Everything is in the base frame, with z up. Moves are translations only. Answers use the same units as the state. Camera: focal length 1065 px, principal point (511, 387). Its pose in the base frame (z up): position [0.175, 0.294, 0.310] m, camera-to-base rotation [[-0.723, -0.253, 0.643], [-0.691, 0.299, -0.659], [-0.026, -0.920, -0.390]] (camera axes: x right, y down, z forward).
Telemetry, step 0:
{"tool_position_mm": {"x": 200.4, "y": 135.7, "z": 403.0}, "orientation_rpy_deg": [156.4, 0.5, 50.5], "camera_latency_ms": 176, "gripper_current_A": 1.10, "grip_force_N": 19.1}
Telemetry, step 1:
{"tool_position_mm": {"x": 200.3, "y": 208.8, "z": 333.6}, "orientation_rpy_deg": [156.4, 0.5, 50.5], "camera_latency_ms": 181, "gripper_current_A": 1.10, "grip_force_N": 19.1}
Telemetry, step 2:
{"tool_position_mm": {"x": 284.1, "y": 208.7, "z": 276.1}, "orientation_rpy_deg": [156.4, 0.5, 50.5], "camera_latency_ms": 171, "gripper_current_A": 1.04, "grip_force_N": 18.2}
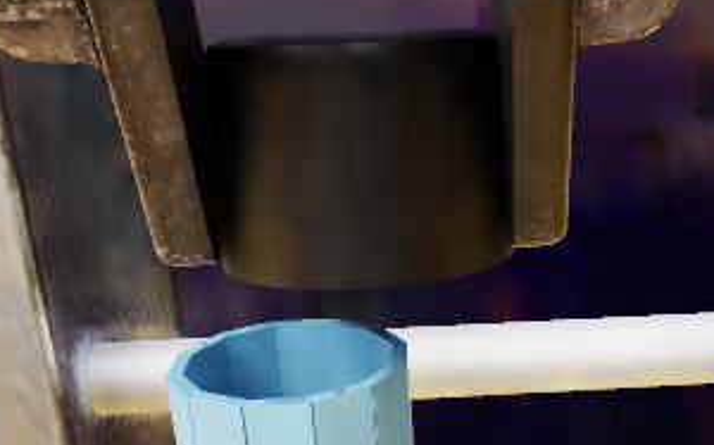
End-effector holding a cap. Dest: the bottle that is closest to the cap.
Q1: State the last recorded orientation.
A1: [156.4, 0.5, 50.5]
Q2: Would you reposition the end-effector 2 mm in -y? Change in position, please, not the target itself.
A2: {"x": 0.0, "y": -2.0, "z": 0.0}
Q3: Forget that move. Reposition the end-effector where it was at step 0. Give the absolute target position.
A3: {"x": 200.4, "y": 135.7, "z": 403.0}
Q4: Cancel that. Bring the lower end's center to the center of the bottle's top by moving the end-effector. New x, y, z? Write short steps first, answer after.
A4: Now at {"x": 284.1, "y": 208.7, "z": 276.1}
Move by {"x": 6.8, "y": 9.8, "z": -13.0}
x: 284.1 + 6.8 = 290.9
y: 208.7 + 9.8 = 218.5
z: 276.1 - 13.0 = 263.1
Answer: {"x": 290.9, "y": 218.5, "z": 263.1}
